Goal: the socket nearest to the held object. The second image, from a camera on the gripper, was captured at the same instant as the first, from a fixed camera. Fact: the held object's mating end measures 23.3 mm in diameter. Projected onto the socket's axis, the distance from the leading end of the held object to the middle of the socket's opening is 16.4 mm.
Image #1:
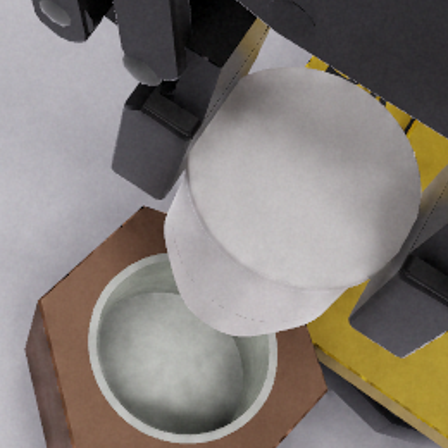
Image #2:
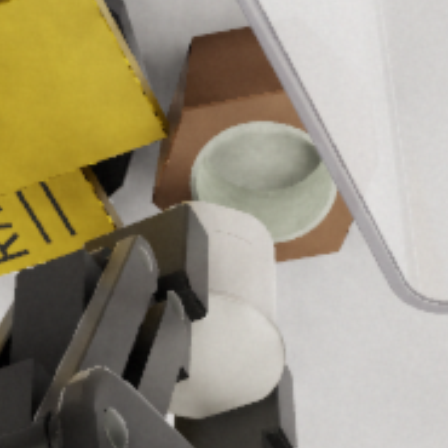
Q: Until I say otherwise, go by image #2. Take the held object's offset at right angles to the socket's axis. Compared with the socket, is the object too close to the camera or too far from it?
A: Too far

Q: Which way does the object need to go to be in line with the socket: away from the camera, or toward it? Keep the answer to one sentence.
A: It needs to go toward the camera.

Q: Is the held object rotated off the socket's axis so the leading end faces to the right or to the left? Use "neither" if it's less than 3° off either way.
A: neither
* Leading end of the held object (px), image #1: (252, 248)
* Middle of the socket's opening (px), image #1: (183, 344)
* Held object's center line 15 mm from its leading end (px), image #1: (280, 207)
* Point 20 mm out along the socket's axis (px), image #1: (214, 302)
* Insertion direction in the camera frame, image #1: [-0.13, 0.46, 0.88]
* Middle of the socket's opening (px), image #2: (263, 184)
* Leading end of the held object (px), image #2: (205, 256)
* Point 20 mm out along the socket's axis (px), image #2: (261, 252)
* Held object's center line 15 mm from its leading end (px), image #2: (202, 313)
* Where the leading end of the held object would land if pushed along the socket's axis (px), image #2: (210, 201)
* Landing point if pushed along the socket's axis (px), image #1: (224, 286)
